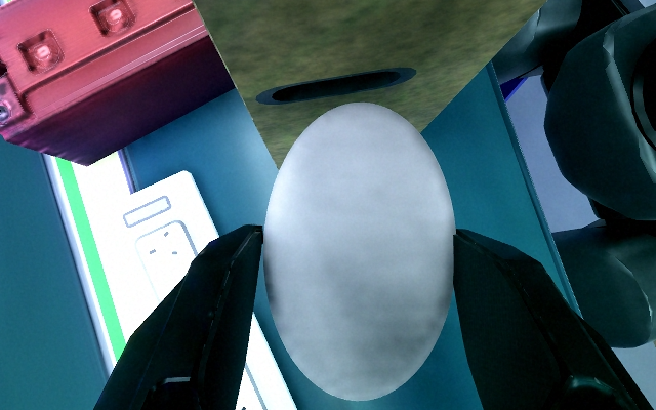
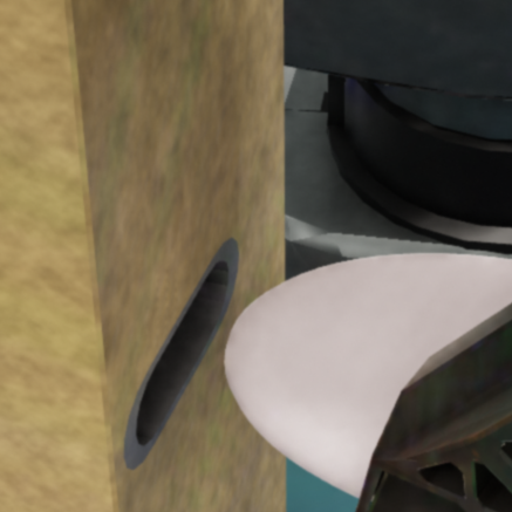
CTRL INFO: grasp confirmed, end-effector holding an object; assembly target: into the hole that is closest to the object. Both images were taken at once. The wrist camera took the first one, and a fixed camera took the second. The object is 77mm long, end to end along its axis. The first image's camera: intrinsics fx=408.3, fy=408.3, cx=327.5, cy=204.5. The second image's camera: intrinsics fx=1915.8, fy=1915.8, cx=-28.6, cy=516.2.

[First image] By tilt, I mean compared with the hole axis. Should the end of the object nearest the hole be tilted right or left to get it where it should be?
left

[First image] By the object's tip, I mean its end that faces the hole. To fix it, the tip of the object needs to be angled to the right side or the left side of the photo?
It needs to be angled to the left side.

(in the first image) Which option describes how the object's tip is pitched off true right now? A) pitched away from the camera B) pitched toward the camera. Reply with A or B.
A

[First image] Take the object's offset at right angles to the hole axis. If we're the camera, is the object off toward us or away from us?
toward us

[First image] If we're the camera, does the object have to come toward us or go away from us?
away from us

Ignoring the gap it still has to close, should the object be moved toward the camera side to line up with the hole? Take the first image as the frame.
No

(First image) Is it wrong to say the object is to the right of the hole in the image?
No
